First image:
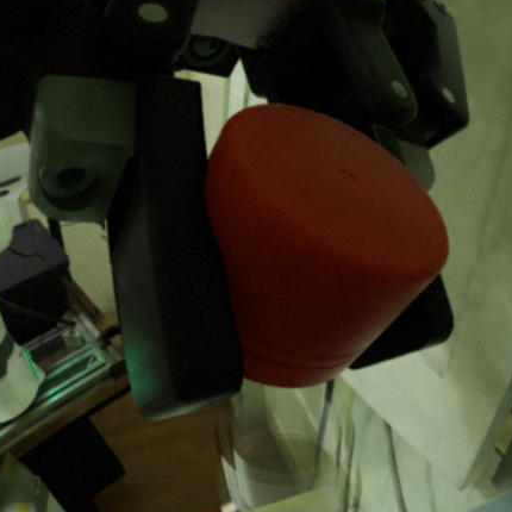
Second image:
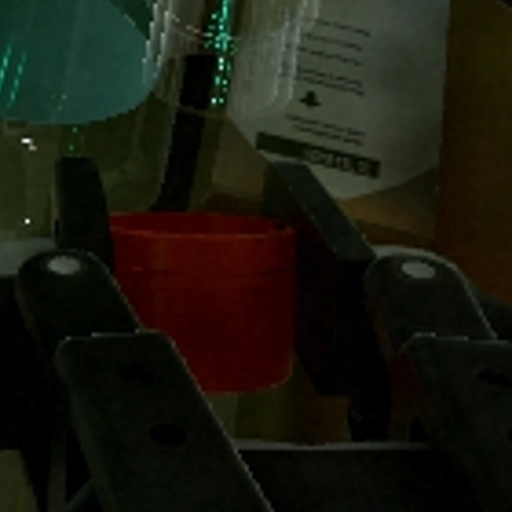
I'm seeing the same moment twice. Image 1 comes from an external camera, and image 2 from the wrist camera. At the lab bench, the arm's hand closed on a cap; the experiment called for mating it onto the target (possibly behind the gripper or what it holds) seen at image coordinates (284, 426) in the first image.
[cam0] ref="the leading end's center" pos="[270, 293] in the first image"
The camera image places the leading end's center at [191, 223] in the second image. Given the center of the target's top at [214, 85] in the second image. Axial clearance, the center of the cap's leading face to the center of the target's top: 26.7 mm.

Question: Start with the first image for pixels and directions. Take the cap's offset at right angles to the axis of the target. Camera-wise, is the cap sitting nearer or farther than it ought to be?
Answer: farther
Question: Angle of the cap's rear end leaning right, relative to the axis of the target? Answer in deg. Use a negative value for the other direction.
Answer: 23
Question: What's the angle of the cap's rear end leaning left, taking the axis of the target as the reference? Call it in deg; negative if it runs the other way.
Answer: -23
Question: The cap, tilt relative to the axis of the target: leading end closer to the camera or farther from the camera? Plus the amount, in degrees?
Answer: farther, 17 degrees
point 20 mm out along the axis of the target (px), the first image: [282, 339]
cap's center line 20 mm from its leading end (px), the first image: [337, 190]
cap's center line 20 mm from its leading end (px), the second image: [190, 350]
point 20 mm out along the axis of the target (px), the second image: [197, 190]
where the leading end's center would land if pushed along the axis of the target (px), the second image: [216, 77]
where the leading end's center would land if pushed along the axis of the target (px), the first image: [274, 417]
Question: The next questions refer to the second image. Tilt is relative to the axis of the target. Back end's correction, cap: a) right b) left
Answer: b
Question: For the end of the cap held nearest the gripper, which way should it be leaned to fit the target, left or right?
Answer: left
